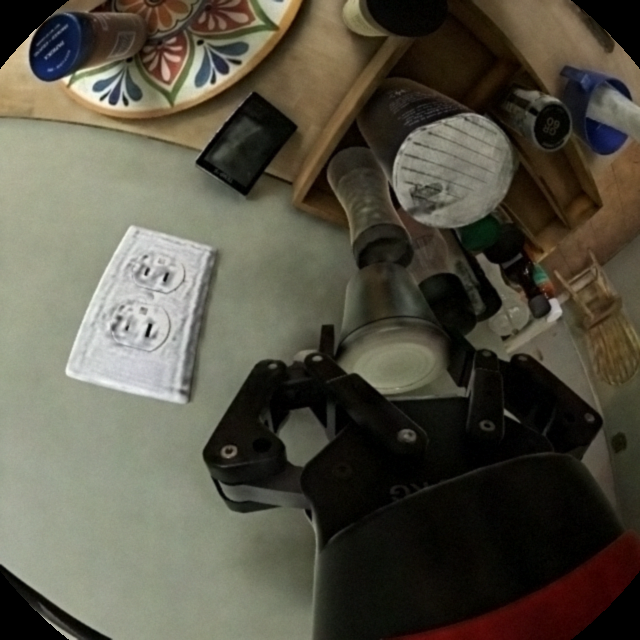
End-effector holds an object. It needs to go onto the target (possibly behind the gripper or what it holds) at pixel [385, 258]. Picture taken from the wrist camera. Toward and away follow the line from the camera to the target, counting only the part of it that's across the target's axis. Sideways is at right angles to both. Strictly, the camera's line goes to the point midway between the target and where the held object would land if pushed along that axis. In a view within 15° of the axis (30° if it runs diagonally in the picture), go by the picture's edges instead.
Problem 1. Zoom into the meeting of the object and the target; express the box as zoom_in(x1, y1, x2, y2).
zoom_in(230, 140, 470, 380)
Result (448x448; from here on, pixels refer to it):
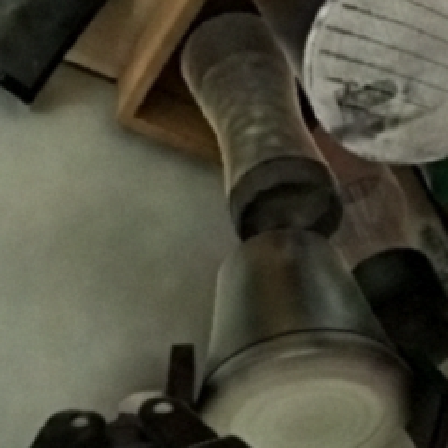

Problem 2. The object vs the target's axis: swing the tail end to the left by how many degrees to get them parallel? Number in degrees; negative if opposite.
-1.5

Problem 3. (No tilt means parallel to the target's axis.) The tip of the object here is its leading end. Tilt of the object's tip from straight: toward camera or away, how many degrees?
Away, 9.6°

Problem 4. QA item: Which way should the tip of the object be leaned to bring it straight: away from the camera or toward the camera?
The tip should be leaned 9.6° toward the camera.

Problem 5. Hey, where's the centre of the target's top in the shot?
(290, 221)

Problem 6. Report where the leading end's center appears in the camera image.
(282, 282)

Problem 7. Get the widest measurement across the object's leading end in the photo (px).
131

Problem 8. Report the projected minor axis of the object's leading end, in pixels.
98

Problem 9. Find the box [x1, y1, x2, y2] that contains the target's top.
[236, 179, 342, 258]

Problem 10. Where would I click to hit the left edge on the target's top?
(237, 235)

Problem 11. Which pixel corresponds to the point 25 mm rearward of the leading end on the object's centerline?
(292, 333)

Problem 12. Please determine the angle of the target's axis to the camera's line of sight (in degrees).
45.9

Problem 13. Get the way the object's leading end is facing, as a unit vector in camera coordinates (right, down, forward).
[0.03, -0.74, 0.68]

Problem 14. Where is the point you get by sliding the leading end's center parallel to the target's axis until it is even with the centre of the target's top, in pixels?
(268, 226)

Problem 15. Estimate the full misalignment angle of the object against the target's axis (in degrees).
9.7
